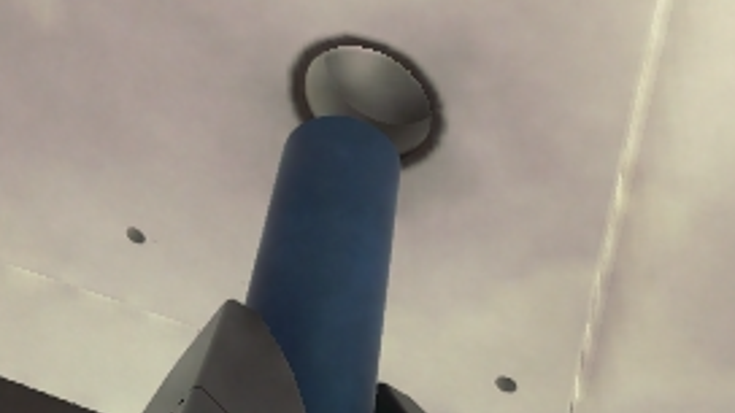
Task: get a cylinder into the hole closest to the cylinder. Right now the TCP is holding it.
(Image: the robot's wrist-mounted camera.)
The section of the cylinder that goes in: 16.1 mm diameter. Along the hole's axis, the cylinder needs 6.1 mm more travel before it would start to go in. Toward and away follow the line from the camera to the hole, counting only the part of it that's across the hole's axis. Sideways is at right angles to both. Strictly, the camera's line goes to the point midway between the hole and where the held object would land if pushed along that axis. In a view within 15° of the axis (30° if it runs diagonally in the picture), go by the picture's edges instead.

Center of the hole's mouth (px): [365, 105]
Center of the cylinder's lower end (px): [342, 159]
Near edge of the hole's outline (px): [392, 59]
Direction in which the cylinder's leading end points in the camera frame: [0.08, -0.56, 0.83]
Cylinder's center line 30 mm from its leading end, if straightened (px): [237, 334]
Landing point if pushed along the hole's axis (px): [359, 131]

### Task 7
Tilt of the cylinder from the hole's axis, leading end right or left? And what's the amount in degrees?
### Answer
Left, 14°

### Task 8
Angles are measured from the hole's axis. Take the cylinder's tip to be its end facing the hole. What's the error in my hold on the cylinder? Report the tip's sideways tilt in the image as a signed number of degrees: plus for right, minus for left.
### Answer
-14°

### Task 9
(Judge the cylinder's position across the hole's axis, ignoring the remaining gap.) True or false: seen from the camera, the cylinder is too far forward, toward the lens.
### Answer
False
